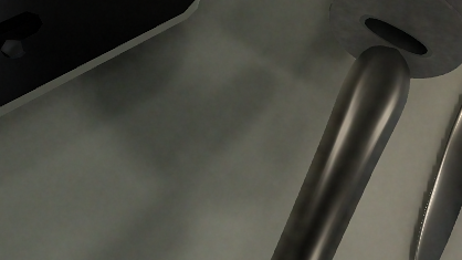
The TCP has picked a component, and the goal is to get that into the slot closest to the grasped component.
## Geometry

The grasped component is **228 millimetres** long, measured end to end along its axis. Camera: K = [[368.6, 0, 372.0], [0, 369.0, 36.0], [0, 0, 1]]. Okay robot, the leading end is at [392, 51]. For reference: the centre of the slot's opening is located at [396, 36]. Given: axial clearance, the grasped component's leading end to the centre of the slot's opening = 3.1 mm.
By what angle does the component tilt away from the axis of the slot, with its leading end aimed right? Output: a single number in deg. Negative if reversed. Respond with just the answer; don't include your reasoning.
4
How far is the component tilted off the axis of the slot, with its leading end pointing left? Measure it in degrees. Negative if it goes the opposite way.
-4
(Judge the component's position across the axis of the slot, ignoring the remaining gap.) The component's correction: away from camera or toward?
Toward the camera.
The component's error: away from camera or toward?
Away from the camera.
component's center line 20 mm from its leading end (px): [366, 114]
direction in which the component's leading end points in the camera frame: [0.35, -0.73, 0.59]
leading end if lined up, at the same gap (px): [393, 45]
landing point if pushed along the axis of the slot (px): [395, 43]
